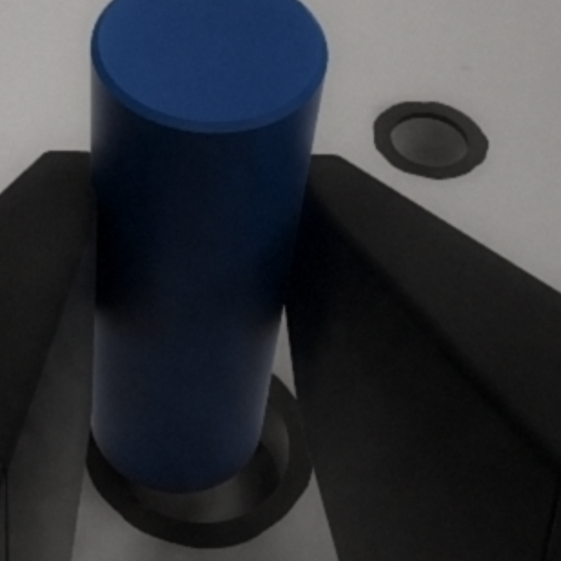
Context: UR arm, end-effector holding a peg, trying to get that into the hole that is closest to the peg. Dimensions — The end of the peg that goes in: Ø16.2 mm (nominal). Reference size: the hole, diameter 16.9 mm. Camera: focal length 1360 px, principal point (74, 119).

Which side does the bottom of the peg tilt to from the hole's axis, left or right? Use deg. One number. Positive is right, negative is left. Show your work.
Bottom at (175, 417)
30 mm back along its center line: (192, 219)
If it were straight, that would be at (188, 206)
The difference has a component of 4.8 px right
At about 12.7 px/mm, that's 4.8 / 12.7 = 0.4 mm
Its upper end leans asin(0.4 / 30) = 1° that way, so its bottom points left
Answer: -1
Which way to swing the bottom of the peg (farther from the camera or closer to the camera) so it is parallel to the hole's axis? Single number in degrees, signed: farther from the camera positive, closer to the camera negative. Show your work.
If it were straight, the peg would be seen about 33° from end-on
It's seen about 31° from end-on
Its upper end leans 33 - 31 = 2° closer to the camera, so its bottom points farther from the camera
Answer: -2
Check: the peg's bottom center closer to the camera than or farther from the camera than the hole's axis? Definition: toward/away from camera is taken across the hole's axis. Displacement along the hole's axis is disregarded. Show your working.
Bottom at (175, 417), hole at (198, 440)
Gap along the axis ≈ 1.8 mm
Pushed straight in, it lands at (175, 428)
Its miss has a component of 10.2 px farther from the camera
Scale that way ≈ 9.06 px/mm
Offset = 10.2 / 9.06 = 1.1 mm
Answer: farther
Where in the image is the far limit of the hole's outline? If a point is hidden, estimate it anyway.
(203, 365)
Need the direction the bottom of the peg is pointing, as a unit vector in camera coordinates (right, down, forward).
[0.01, 0.68, 0.73]
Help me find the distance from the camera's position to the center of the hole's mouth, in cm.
13.3 cm
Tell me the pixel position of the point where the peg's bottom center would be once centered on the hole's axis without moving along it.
(199, 430)
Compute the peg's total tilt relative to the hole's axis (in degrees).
3°
